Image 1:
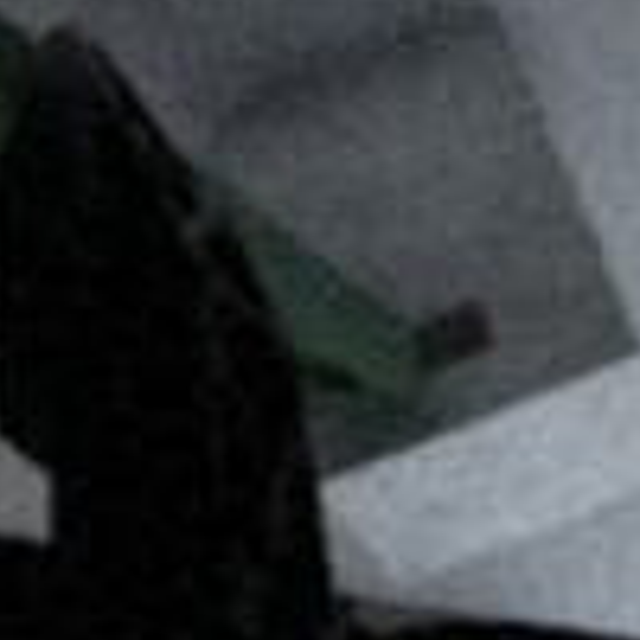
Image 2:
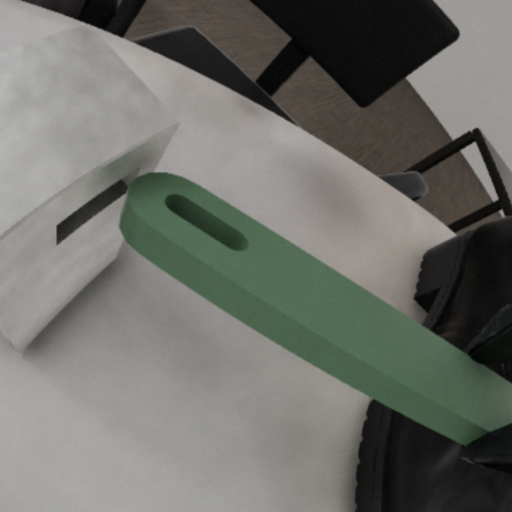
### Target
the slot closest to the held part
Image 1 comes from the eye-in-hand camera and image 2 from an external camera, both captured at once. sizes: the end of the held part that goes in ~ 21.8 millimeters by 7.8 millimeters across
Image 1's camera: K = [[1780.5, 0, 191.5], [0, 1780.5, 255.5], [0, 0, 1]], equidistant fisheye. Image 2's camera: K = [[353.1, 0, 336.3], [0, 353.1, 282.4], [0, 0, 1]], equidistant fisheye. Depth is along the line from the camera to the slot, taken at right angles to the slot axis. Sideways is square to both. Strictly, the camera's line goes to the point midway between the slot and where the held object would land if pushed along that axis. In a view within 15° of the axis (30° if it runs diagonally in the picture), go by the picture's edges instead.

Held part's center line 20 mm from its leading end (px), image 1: [312, 343]
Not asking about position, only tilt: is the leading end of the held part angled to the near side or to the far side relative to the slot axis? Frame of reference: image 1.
Far side
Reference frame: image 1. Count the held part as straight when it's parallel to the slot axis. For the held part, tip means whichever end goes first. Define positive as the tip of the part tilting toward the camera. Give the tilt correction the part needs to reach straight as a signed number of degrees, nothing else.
9
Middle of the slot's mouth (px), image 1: [414, 352]
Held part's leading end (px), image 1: [372, 378]
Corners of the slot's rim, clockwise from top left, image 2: [56, 224], [141, 166], [131, 189], [55, 246]
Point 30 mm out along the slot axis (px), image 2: [191, 305]
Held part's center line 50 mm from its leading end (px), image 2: [327, 314]
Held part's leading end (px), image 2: [132, 191]
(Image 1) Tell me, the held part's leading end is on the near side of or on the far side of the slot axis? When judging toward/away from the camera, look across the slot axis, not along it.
Near side
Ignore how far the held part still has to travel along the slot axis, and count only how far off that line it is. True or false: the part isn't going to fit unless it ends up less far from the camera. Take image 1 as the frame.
False
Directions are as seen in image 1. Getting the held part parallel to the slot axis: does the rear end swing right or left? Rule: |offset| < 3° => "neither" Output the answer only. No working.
Right
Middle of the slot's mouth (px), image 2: [97, 204]
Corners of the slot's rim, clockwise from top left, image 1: [334, 357], [478, 296], [496, 347], [348, 408]
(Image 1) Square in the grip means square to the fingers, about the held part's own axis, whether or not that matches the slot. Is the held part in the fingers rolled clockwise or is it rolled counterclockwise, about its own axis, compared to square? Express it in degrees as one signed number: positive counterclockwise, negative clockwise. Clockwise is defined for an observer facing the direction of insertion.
-15
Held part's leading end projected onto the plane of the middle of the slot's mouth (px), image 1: [380, 389]
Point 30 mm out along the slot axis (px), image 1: [344, 247]
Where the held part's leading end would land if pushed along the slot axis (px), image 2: [122, 180]
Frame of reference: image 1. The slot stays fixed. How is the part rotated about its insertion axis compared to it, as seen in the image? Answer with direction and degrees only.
clockwise 17 degrees
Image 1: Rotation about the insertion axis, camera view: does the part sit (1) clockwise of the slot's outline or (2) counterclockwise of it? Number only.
1
